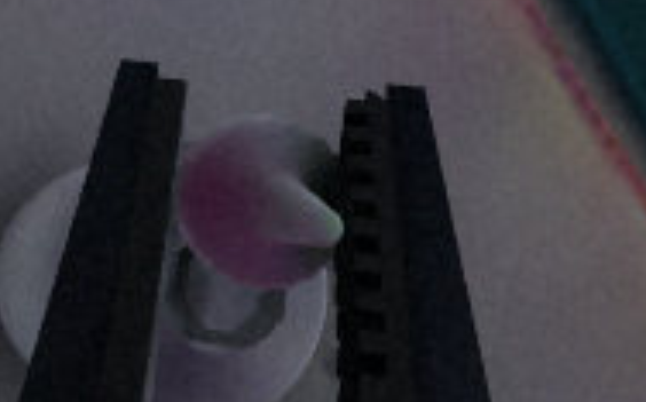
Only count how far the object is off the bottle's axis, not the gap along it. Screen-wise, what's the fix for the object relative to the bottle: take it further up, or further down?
Take it further down on the screen.
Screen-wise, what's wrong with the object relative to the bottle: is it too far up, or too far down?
It's too far up on the screen.
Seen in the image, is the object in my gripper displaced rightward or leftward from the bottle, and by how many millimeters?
Rightward, 1.5 mm
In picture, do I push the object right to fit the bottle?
No
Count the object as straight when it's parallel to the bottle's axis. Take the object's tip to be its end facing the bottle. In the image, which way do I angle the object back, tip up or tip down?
Tip down
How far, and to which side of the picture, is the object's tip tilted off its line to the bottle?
5° to the right
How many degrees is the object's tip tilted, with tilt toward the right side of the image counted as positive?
5°
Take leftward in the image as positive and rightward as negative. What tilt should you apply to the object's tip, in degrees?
5°
